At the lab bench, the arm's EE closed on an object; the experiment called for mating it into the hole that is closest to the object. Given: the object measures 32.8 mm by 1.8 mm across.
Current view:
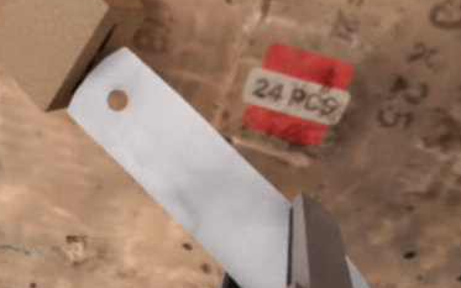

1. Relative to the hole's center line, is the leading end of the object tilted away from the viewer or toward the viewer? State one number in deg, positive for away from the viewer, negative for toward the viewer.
-5

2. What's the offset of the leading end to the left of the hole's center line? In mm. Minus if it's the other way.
3.9

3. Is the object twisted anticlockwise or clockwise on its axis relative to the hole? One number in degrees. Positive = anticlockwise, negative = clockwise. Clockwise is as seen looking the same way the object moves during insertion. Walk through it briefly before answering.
Across its leading end, its midline runs from [71, 94] to [112, 50]
Matched to the hole, that would run from [76, 94] to [107, 49]
So it's rolled about 21° clockwise
=> -21

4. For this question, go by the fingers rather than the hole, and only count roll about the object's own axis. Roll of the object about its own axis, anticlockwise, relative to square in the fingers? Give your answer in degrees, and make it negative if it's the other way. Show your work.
Across its leading end, its midline runs from [71, 94] to [112, 50]
Square in the fingers, that would run from [77, 94] to [107, 49]
So it's rolled about 22° clockwise
=> -22

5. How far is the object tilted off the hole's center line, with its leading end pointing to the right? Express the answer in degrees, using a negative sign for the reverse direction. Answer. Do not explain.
-1

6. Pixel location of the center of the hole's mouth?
[93, 59]

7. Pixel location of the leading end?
[91, 72]

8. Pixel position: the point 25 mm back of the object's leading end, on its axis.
[138, 118]

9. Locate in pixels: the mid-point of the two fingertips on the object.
[274, 251]

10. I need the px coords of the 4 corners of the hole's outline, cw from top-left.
[113, 23], [119, 24], [75, 93], [70, 94]

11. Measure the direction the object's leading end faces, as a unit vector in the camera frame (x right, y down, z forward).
[-0.72, -0.65, 0.24]

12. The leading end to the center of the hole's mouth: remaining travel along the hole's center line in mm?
3.2 mm

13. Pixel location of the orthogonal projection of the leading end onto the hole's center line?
[99, 65]

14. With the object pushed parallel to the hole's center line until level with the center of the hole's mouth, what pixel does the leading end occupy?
[86, 67]
